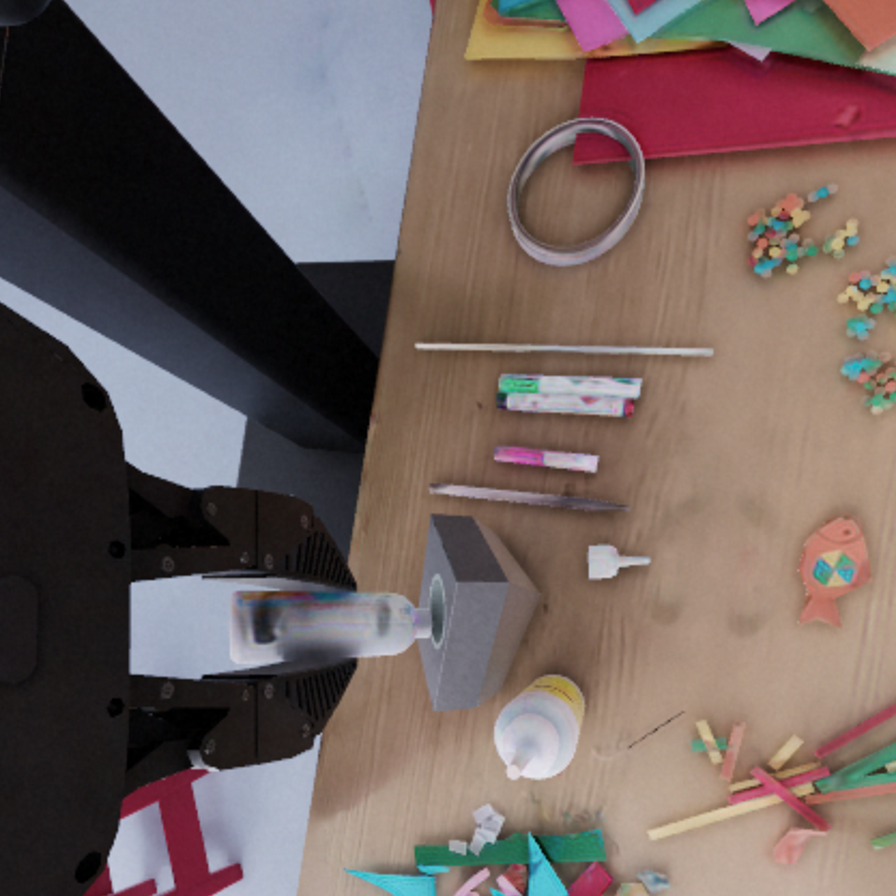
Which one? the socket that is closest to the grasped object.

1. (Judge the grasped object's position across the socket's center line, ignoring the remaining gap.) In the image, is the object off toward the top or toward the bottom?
Bottom
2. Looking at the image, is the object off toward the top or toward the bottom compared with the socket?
It's off toward the bottom of the image.
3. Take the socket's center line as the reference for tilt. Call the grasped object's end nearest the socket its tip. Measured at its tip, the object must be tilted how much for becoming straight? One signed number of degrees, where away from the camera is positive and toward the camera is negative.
-11°
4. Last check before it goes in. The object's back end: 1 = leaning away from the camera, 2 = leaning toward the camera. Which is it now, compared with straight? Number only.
2
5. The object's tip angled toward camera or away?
away
